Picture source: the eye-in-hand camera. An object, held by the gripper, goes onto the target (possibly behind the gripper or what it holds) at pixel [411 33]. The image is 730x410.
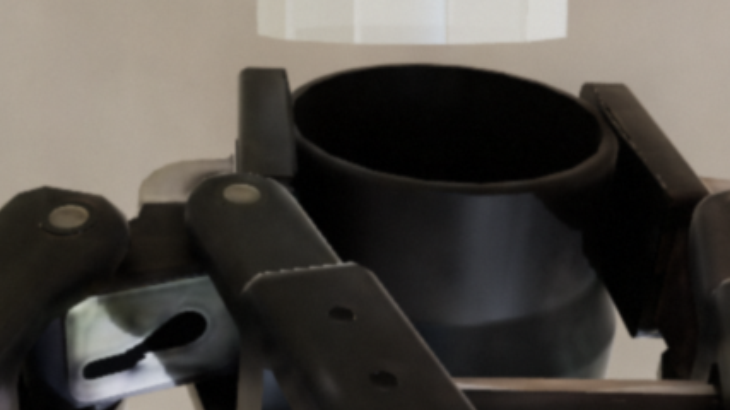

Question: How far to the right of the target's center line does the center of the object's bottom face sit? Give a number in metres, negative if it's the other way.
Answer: 0.005
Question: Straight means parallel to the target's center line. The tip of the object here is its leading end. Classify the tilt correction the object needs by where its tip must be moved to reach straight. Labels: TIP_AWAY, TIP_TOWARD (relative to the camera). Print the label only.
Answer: TIP_AWAY
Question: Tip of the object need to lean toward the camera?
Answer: No
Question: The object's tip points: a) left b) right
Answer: b
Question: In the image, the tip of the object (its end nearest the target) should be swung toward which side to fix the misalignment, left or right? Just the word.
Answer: left
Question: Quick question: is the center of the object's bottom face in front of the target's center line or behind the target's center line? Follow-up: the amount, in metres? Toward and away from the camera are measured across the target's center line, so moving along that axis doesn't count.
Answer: Can't tell exactly from this view: probably between 0.007 m in front and 0.008 m behind. I'd look again from closer, or from another side.
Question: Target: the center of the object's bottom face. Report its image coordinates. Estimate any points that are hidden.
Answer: (444, 116)
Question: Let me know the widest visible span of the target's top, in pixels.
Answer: 307
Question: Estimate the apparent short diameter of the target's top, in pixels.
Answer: 20
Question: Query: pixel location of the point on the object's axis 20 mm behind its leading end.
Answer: (434, 242)
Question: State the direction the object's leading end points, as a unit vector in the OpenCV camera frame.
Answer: [0.02, -0.93, -0.37]
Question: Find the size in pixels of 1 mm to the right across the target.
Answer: 7.4
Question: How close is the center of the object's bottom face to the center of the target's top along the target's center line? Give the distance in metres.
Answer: 0.012 m
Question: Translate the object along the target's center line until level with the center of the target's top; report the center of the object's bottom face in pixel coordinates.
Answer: (446, 32)
